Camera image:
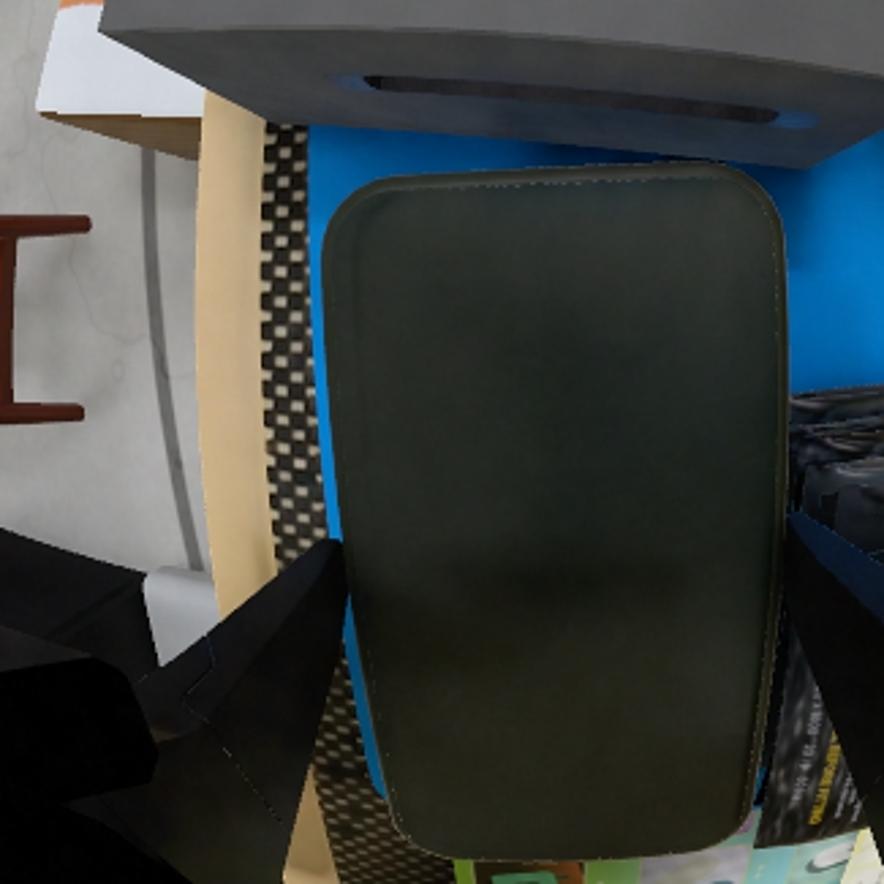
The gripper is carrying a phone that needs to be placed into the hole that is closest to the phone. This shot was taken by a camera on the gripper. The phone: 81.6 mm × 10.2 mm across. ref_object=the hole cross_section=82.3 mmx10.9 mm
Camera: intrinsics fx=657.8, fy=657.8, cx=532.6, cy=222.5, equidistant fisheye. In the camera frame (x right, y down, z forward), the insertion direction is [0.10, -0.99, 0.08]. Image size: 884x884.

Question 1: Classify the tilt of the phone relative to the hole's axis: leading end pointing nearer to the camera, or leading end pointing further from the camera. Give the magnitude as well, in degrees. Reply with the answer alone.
nearer, 1.1 degrees
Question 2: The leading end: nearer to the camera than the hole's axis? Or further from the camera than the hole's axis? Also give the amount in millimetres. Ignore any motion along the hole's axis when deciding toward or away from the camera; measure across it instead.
nearer, 10.5 mm
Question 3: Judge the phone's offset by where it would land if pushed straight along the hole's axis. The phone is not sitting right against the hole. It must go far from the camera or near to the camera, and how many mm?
Far from the camera, by 10.5 mm.
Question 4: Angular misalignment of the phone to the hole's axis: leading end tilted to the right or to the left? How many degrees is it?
left, 8.2 degrees
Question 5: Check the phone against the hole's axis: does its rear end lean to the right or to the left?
right
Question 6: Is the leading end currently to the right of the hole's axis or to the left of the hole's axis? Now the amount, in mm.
left, 2.4 mm
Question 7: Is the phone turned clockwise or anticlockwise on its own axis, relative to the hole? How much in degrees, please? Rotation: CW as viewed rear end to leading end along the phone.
clockwise, 1.7 degrees
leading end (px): [548, 168]
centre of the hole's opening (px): [569, 96]
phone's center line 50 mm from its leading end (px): [560, 454]
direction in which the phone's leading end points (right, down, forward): [-0.04, -1.00, 0.06]
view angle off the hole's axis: 74.2 degrees
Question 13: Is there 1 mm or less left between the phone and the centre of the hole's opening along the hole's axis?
no
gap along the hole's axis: 16.4 mm
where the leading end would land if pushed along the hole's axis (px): [557, 78]
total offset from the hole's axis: 10.8 mm
